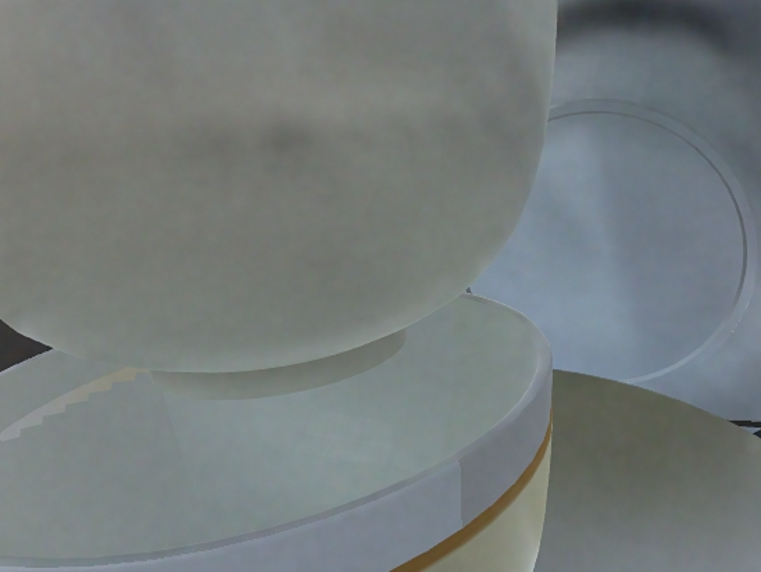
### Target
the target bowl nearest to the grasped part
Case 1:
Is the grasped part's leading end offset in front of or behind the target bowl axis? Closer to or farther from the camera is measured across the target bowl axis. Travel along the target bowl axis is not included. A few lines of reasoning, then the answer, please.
Bottom at (283, 347), target bowl at (251, 371)
Gap along the axis ≈ 2.2 mm
Pushed straight in, it lands at (284, 358)
Its miss has a component of 5.7 px away from the viewer
Scale that way ≈ 1.8 px/mm
Offset = 5.7 / 1.8 = 3.2 mm
Final answer: behind

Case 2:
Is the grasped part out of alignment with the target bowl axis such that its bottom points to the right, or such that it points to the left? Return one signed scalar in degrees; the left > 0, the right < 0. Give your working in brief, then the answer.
Bottom at (283, 347)
50 mm back along its center line: (248, 89)
If it were straight, that would be at (241, 89)
The difference has a component of 6.4 px to the right
At about 5.65 px/mm, that's 6.4 / 5.65 = 1.1 mm
Its top leans asin(1.1 / 50) = 1° that way, so its bottom points to the left
Final answer: 1

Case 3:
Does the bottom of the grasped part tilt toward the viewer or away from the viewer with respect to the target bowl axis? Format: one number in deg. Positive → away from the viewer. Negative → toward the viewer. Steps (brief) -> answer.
If it were straight, the grasped part would be seen about 71° from end-on
It's seen about 72° from end-on
Its top leans 72 - 71 = 1° away from the viewer, so its bottom points toward the viewer
Final answer: -1
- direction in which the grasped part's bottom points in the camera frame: [0.09, 0.98, 0.18]
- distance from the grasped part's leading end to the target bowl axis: 7.3 mm
